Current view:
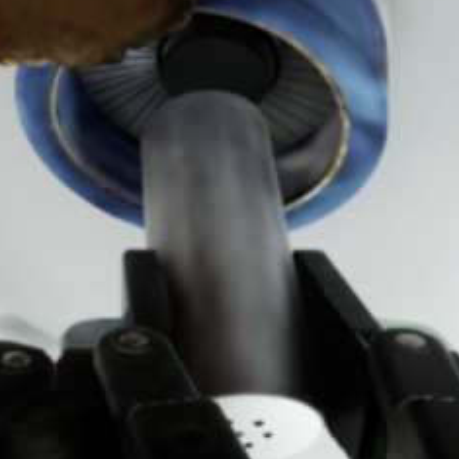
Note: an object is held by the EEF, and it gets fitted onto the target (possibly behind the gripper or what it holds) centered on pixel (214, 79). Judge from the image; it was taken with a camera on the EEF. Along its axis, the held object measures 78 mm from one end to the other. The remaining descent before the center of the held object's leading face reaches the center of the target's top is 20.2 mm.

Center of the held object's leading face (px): [203, 138]
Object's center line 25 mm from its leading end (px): [212, 215]
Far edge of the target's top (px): [206, 119]
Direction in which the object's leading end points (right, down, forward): [0.00, -0.76, 0.64]
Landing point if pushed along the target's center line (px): [214, 84]
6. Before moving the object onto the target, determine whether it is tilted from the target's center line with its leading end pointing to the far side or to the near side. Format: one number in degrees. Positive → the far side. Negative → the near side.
+3.2
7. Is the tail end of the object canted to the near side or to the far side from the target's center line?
Near side
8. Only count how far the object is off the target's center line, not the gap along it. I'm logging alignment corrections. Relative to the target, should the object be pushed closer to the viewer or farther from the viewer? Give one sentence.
It should be pushed closer to the viewer.
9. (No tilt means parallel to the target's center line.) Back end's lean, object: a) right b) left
a
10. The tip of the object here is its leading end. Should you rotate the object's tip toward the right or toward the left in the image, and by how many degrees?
Toward the right, 12.2°
